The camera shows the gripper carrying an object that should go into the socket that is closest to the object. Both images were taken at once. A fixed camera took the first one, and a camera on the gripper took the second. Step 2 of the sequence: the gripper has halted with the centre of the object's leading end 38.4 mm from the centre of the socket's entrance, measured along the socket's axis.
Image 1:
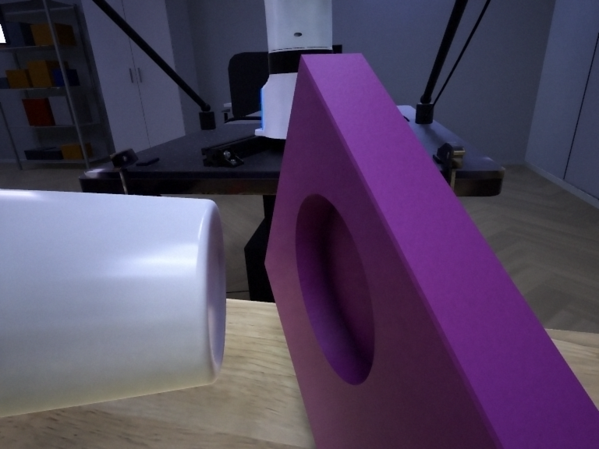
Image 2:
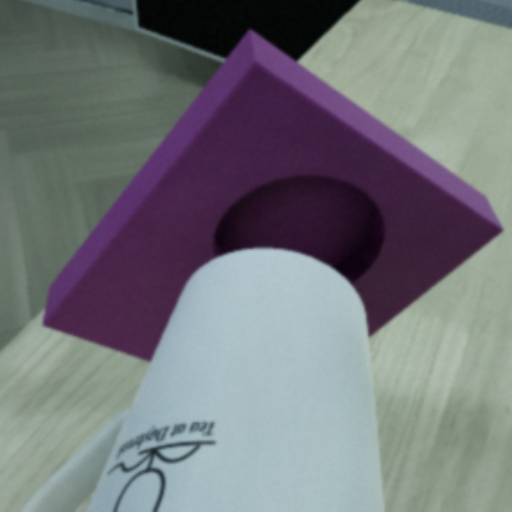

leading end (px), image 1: (219, 287)
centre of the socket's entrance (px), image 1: (325, 286)
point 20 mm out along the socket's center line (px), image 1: (275, 298)
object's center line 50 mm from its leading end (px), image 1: (83, 293)
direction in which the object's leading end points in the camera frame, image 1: [0.99, -0.03, 0.10]
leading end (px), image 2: (274, 315)
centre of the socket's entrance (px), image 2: (300, 244)
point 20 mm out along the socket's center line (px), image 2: (306, 278)
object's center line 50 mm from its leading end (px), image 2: (254, 429)
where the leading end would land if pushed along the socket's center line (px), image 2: (265, 244)
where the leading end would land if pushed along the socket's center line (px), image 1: (312, 268)
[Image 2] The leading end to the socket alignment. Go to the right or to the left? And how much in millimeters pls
right, 14.4 mm
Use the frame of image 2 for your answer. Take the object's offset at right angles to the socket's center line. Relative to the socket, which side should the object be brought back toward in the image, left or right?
Right
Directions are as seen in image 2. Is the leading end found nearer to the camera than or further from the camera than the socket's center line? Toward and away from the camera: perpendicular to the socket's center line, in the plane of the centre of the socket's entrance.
nearer
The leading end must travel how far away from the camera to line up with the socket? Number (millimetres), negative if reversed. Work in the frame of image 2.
3.0
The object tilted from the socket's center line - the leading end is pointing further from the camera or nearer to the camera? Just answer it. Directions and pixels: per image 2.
further
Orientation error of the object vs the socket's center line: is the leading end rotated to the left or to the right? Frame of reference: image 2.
right
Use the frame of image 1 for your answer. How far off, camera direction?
12.1 mm too far from the camera.
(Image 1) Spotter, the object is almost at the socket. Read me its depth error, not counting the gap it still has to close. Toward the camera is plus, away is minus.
-12.1 mm
